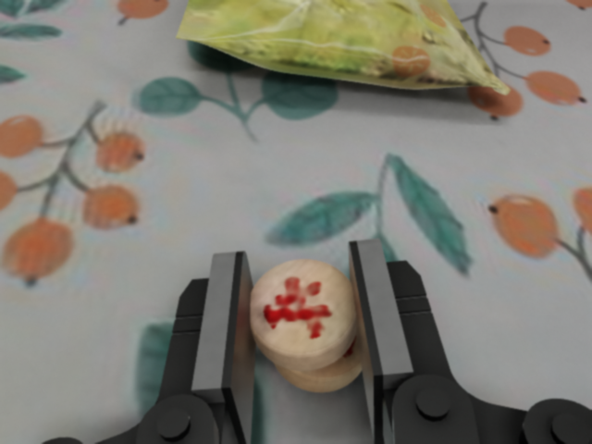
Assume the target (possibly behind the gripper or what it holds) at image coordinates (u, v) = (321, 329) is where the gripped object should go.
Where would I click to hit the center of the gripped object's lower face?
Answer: (305, 323)
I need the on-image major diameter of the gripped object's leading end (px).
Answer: 106 px
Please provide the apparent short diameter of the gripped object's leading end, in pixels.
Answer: 94 px
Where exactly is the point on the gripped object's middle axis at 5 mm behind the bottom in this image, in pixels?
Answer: (303, 312)
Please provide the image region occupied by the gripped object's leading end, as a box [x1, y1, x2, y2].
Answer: [252, 278, 358, 373]
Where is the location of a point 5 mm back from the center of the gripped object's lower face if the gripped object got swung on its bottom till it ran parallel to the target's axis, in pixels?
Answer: (306, 312)
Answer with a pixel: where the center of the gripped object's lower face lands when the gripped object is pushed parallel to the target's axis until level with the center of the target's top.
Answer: (303, 331)
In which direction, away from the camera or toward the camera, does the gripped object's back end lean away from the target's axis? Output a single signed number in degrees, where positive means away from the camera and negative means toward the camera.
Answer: -2
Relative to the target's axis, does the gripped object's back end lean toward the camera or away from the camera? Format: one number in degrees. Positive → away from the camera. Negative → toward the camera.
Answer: -2
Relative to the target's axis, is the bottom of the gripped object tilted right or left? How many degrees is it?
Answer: right, 8°
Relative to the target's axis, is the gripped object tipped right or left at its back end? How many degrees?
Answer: left, 8°
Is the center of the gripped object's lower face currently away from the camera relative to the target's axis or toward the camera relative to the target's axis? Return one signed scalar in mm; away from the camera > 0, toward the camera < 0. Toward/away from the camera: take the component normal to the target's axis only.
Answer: -1.3
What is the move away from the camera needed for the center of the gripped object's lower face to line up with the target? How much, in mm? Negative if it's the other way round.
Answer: 1.3
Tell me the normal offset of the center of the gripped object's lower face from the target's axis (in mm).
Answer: 4.3 mm
